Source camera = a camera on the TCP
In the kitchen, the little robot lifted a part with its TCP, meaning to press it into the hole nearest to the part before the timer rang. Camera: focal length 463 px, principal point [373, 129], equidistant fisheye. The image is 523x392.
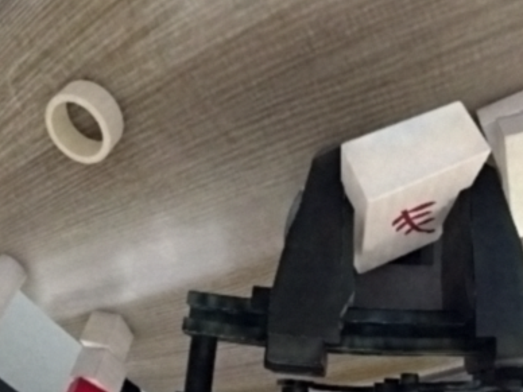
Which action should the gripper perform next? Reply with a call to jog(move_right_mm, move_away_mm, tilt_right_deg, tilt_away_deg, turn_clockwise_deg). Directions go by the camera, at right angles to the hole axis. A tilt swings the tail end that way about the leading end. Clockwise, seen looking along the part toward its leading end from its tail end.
jog(-2.0, 0.3, 0, 1, 28)

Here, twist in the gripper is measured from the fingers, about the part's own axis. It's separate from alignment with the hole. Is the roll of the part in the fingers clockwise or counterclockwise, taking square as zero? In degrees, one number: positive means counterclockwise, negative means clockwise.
27

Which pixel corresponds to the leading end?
[390, 237]

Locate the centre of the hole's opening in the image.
[384, 237]

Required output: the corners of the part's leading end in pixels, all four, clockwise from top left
[340, 235], [419, 202], [439, 239], [358, 274]

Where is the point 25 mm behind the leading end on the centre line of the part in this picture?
[399, 210]

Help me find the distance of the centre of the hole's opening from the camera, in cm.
15.2 cm

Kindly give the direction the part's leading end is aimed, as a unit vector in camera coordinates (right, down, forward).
[-0.06, 0.52, 0.85]

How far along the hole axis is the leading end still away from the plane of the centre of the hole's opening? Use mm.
2 mm

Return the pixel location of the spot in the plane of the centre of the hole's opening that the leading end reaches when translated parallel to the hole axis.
[389, 239]

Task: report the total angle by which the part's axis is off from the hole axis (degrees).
1
